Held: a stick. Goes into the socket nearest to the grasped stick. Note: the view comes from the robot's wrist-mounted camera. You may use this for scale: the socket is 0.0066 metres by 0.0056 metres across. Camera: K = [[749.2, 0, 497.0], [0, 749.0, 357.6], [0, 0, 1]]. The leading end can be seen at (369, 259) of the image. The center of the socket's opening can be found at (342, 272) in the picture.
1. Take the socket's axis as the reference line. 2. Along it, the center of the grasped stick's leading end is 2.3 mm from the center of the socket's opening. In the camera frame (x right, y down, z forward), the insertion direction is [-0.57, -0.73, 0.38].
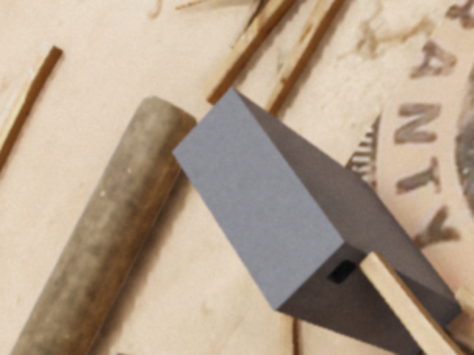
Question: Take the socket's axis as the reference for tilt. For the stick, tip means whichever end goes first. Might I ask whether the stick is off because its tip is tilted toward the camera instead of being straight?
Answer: Yes
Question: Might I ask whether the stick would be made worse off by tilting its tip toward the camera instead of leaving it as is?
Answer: Yes
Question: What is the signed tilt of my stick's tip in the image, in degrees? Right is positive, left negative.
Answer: -2°
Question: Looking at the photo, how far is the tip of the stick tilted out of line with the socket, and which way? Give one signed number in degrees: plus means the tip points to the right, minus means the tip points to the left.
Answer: -2°
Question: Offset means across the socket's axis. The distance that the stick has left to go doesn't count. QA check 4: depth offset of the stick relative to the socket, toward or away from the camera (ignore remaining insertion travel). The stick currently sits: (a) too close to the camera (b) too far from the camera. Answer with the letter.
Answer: a
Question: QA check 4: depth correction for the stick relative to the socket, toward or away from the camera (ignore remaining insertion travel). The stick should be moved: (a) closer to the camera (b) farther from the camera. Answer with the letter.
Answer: b
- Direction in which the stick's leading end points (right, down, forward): [-0.62, -0.76, 0.19]
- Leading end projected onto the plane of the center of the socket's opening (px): (364, 252)
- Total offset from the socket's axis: 7 mm
